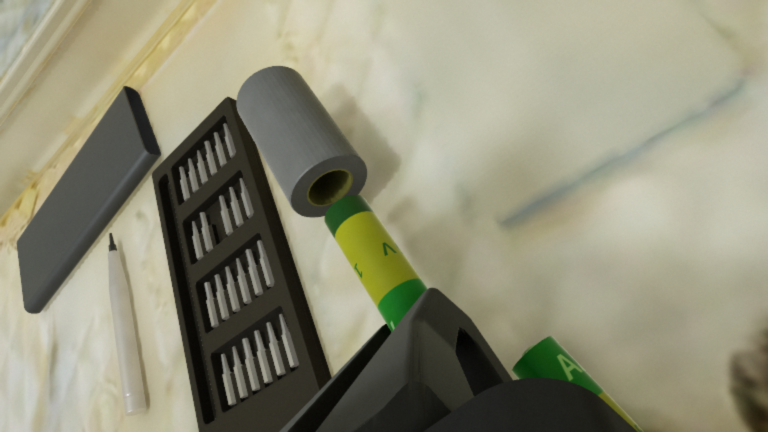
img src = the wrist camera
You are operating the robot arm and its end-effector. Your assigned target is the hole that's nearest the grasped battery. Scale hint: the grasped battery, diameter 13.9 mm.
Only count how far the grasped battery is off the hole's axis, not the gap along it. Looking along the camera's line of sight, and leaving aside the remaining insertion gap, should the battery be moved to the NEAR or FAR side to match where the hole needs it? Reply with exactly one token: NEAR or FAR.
FAR
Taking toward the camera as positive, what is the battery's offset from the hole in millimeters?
3.3 mm
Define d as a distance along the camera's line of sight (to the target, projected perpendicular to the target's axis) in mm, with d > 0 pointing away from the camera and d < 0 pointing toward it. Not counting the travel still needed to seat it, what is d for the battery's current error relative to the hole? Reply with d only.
-3.3
